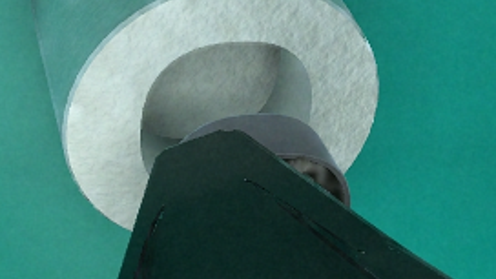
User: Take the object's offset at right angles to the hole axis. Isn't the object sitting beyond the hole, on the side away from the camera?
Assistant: Yes
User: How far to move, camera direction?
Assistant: 1.7 mm toward the camera.
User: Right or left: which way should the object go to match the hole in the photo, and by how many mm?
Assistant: Right, 1.5 mm
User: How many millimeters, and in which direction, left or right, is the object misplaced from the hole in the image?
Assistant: 1.5 mm, left
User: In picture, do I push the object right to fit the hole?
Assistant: Yes
